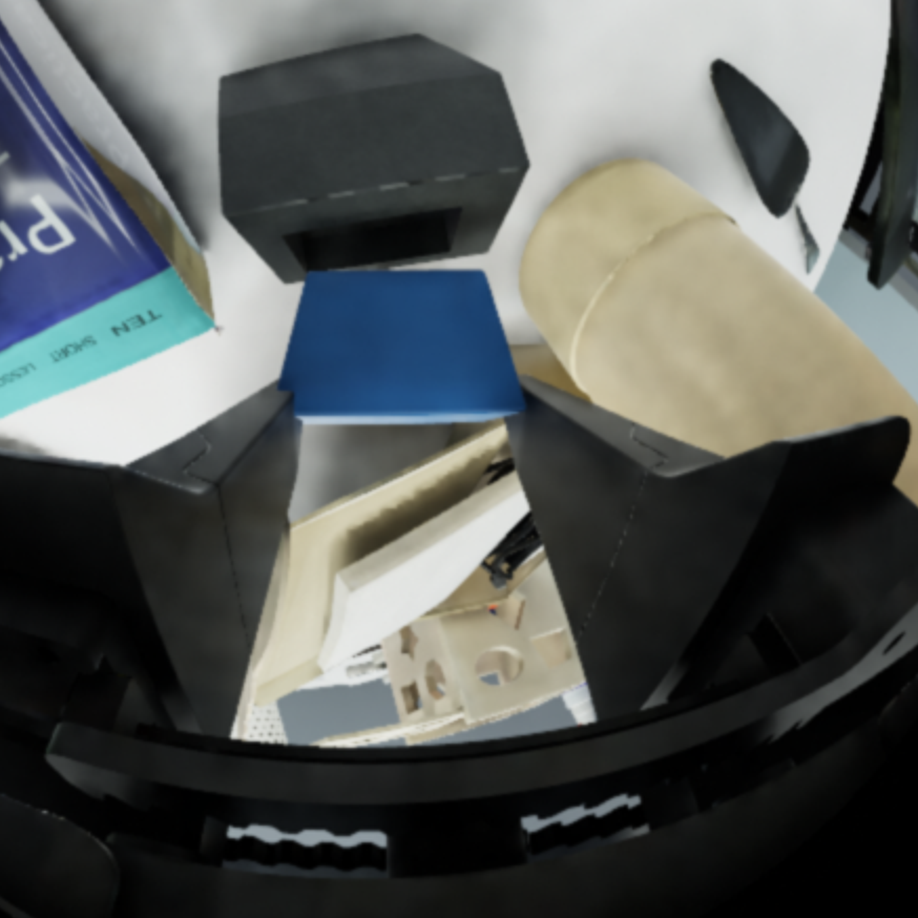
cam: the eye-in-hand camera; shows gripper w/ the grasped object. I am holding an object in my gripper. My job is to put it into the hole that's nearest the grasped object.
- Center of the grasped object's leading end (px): (392, 293)
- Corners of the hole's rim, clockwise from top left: (280, 235), (462, 206), (450, 252), (307, 274)
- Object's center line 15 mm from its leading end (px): (393, 358)
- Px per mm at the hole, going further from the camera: 1.3
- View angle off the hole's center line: 71°
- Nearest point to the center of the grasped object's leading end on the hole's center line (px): (385, 304)
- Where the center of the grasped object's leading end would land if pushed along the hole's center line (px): (381, 227)
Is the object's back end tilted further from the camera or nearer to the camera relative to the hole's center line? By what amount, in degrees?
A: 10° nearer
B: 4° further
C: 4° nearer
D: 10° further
C
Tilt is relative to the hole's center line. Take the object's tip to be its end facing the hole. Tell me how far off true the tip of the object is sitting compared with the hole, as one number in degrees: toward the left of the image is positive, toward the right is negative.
-7°
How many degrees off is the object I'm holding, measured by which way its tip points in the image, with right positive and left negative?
7°
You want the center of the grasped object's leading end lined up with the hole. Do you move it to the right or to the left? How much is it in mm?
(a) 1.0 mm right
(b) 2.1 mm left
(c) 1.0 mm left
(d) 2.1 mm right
b
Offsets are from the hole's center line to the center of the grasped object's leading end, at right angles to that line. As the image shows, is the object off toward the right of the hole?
Yes
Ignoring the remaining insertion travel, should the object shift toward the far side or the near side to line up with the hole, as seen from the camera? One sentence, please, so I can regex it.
It should shift toward the far side.
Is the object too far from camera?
No
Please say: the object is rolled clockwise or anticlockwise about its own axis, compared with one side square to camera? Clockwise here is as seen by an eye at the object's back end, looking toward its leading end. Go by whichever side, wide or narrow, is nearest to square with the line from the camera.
Clockwise
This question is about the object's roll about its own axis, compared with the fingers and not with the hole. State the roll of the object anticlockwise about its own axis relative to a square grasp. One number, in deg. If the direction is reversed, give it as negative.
0
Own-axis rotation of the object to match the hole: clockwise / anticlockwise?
Anticlockwise
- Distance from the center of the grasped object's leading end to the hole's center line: 11.4 mm
